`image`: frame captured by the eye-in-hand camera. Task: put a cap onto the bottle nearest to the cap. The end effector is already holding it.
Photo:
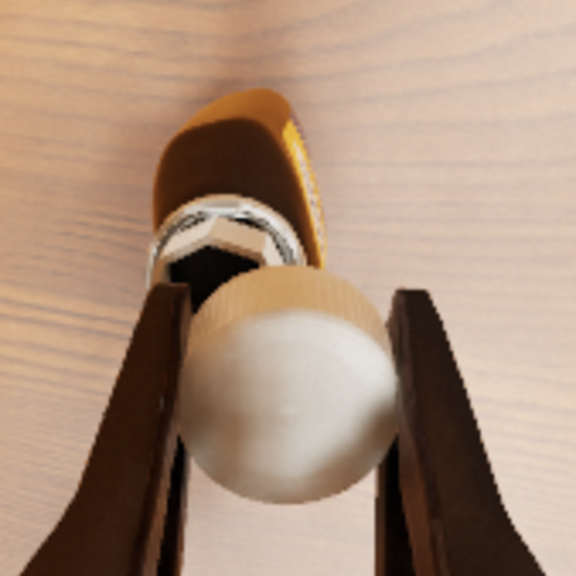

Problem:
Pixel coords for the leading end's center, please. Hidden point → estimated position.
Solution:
(287,362)
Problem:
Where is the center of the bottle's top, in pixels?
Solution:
(214,306)
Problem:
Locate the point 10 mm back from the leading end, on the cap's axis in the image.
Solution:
(288,395)
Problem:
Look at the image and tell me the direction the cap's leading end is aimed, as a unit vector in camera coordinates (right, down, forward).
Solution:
[0.10, -0.32, 0.94]
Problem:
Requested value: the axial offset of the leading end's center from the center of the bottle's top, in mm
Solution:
19 mm
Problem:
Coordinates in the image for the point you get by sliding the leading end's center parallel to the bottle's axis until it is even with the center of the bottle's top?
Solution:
(292,314)
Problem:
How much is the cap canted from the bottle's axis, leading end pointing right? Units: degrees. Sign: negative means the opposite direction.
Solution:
-3
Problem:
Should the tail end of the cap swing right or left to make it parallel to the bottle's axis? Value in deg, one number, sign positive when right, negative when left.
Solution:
-3
